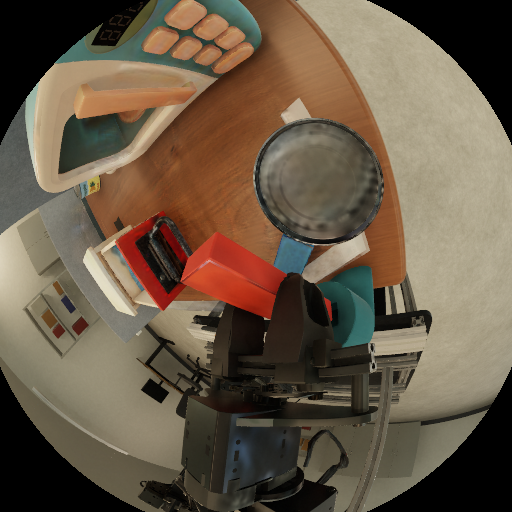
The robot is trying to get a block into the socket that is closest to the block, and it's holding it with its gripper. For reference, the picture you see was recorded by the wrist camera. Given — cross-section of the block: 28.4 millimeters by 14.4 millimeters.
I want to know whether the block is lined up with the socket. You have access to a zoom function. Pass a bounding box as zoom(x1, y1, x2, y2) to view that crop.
zoom(170, 200, 390, 420)
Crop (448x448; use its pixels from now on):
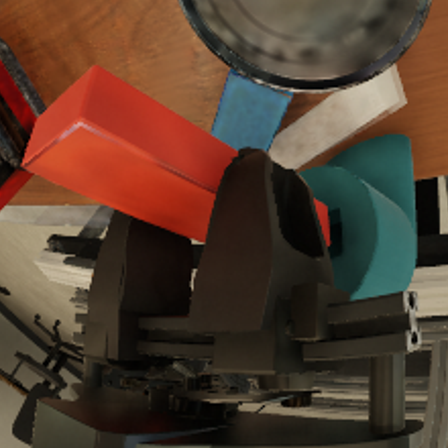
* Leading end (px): (293, 236)
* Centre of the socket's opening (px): (304, 241)
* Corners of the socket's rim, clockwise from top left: (271, 229), (340, 207), (343, 254), (270, 272)
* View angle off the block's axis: 36.5°
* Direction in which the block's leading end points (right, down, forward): [0.74, 0.45, 0.50]
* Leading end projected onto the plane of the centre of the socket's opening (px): (305, 240)
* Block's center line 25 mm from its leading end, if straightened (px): (242, 215)

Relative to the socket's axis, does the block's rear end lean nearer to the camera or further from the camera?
Nearer

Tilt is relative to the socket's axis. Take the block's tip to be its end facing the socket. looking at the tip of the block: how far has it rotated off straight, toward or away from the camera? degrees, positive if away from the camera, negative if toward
+4.7°

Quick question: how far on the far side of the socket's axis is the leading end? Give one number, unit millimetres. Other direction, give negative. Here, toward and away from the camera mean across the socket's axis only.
0

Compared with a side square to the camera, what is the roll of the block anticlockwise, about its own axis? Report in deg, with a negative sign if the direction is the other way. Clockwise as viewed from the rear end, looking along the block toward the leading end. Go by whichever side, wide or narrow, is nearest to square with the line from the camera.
33.1

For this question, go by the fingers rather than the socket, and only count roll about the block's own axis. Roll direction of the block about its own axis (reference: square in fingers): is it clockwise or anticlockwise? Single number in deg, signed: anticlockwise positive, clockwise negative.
-0.4
